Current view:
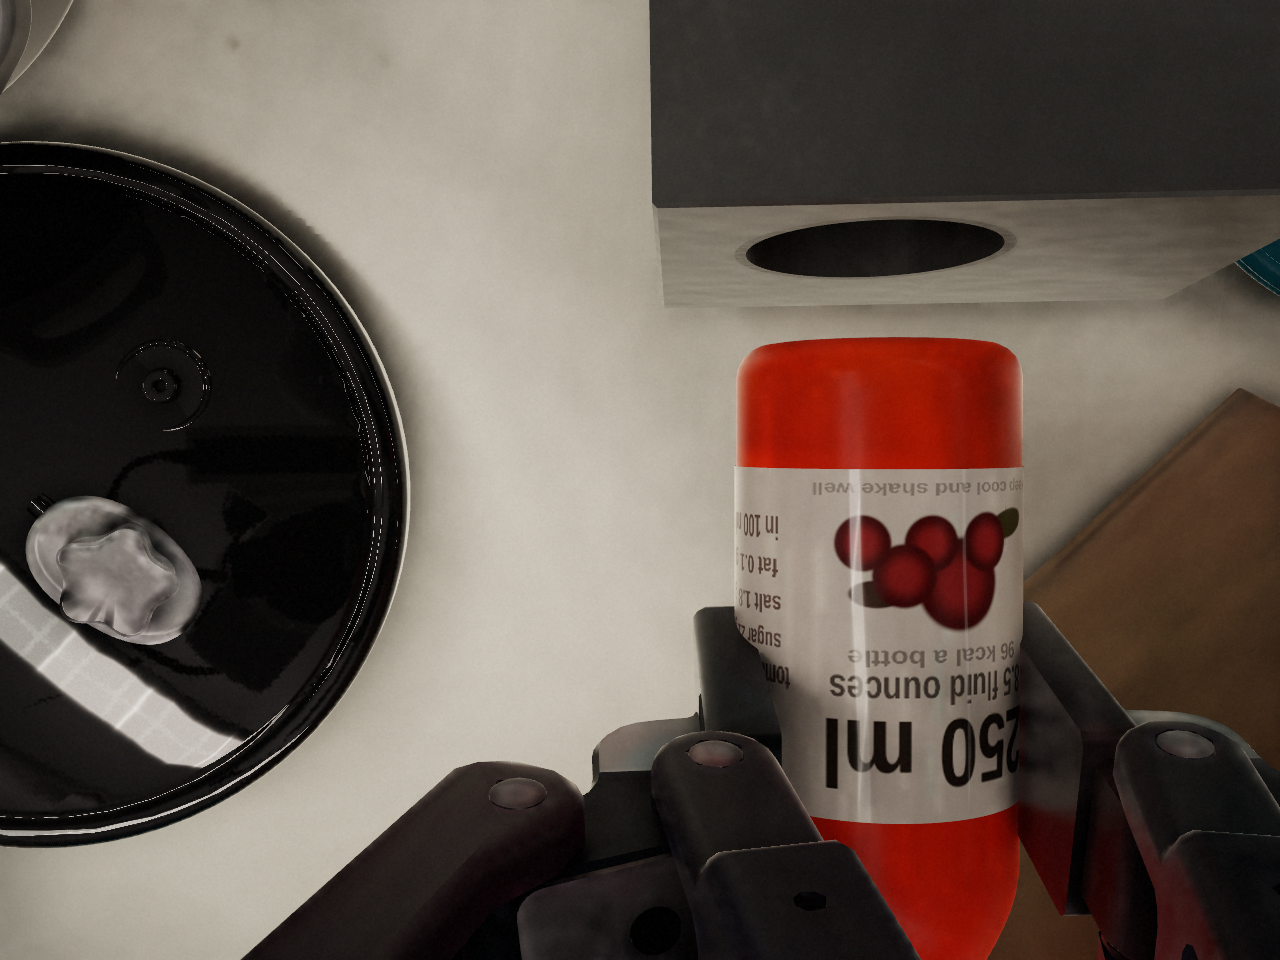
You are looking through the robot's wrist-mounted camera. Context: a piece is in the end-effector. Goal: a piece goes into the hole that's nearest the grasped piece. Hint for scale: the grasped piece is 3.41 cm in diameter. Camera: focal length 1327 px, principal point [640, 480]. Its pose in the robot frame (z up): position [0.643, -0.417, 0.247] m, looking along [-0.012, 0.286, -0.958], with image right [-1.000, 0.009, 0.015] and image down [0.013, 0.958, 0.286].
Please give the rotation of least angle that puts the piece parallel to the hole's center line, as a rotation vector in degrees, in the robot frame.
[5, 0, 1]
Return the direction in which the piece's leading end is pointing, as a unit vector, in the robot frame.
[-0.01, -0.97, -0.26]
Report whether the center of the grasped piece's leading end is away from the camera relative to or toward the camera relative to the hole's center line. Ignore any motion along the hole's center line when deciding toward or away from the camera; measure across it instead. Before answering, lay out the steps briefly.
Leading end at [877, 344], hole at [873, 251]
Gap along the axis ≈ 16.3 mm
Pushed straight in, it lands at [874, 210]
Its miss has a component of 40.4 px toward the camera
Scale that way ≈ 1.82 px/mm
Offset = 40.4 / 1.82 = 22.2 mm
Answer: Toward
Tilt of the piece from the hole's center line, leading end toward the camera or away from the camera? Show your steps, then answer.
If it were straight, the piece would be seen about 81° from end-on
It's seen about 86° from end-on
Its back end leans 86 - 81 = 5° away from the camera, so its leading end points toward the camera
Answer: Toward
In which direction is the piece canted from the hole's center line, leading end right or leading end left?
Right
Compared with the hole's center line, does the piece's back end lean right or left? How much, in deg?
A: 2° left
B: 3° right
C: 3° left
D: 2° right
A
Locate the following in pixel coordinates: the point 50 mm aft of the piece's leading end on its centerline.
[875, 758]
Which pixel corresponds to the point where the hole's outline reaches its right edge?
[1004, 244]
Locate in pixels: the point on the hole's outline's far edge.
[873, 276]
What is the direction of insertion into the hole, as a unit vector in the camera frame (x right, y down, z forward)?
[-0.01, -1.00, 0.05]
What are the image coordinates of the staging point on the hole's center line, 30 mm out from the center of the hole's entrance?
[878, 469]
